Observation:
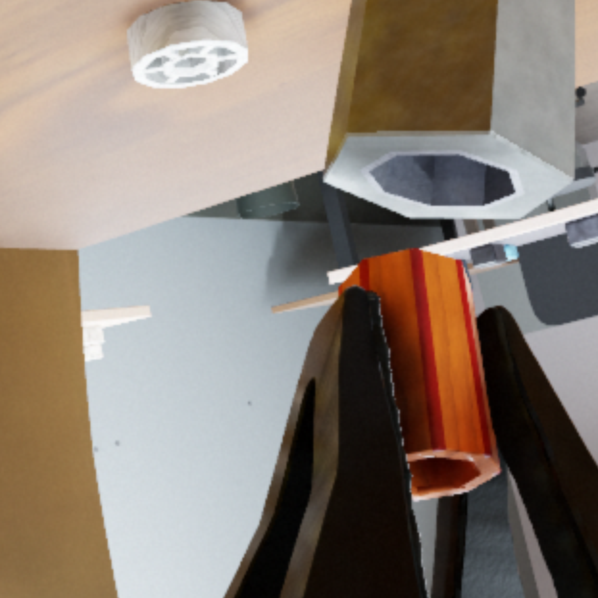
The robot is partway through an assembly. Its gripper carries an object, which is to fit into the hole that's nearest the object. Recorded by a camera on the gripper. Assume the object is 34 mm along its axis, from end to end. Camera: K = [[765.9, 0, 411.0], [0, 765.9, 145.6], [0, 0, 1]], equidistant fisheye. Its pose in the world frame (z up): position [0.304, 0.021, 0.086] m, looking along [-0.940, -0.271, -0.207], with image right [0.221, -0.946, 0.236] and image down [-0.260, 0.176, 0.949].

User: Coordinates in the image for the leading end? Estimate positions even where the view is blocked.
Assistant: [405, 286]

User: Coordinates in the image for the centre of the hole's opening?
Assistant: [443, 182]

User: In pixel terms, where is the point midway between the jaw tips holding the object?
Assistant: [414, 320]

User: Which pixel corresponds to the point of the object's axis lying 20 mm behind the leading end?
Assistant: [416, 393]

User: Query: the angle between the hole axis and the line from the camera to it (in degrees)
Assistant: 69.1

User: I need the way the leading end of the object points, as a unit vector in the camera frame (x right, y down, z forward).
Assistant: [-0.09, -0.71, 0.70]

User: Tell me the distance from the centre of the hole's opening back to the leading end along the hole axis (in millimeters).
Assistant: 15

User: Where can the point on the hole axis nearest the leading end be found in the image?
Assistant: [434, 274]

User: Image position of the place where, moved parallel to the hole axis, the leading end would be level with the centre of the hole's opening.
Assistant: [414, 201]

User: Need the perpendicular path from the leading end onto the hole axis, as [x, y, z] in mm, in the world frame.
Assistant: [11.2, -2.4, -0.4]

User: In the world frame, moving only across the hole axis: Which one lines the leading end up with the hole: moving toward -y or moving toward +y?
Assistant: -y

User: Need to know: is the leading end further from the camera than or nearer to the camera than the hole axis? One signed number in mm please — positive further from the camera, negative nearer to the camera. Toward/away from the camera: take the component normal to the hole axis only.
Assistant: 11

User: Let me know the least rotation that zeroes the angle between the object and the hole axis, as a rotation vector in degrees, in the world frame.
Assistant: [-5, -21, 9]

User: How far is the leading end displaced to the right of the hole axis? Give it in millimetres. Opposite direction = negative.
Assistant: -4

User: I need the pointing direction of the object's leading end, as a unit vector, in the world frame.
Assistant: [-0.49, -0.23, -0.84]

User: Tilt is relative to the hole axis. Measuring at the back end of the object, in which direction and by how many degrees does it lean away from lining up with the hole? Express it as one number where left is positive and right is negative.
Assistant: -10.2°

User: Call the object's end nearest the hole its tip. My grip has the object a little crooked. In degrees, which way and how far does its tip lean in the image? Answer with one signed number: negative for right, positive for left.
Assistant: 10.2°

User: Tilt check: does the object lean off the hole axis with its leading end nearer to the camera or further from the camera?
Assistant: further

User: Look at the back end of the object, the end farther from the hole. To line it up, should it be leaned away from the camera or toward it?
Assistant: Away
